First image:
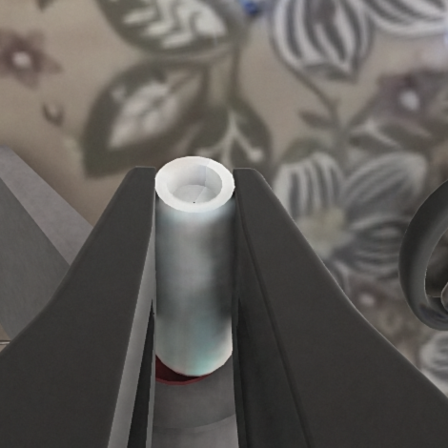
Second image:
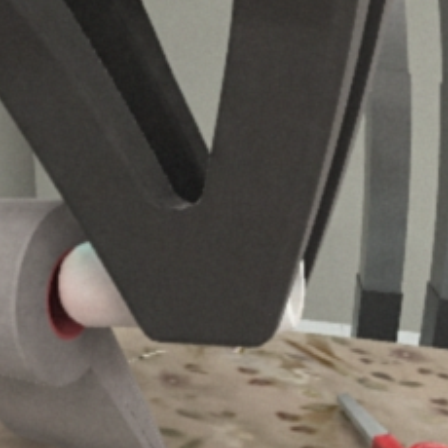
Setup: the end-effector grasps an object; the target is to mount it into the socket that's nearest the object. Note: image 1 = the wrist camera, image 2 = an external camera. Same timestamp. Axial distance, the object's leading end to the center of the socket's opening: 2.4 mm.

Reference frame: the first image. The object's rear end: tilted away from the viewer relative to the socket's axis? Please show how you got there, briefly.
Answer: If it were straight, the object would be seen about 44° from end-on
It's seen about 37° from end-on
Its rear end leans 44 - 37 = 7° toward the viewer, so its leading end points away from the viewer
Answer: no

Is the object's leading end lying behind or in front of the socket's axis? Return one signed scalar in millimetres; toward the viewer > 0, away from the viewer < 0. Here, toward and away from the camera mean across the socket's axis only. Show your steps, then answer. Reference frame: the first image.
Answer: The first image: leading end at [192, 345], socket at [176, 346]
The second image: leading end at [79, 284], socket at [73, 294]
Let g be the gap along the axis, d the offset away from the first image's camera, and s the offset to the right in the first image
s ≈ 2.2 mm
In the first image it looks 0.2 mm out along the axis: 0.7 g + 0.72 d - 0.01 s = 0.2
In the second image it looks -1.3 mm across the axis (down is positive): 0.95 d + 0.31 s = -1.3
Solving: g = 2.5 mm, d = -2.1 mm
Answer: 2.1
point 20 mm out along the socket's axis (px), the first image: [176, 225]
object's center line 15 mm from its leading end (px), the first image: [193, 264]
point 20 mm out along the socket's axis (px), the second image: [212, 313]
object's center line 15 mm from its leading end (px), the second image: [185, 283]
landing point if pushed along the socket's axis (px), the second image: [63, 283]
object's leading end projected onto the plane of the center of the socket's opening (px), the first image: [192, 358]

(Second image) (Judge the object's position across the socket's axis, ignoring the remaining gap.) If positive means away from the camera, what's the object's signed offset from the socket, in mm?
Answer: -2.7 mm
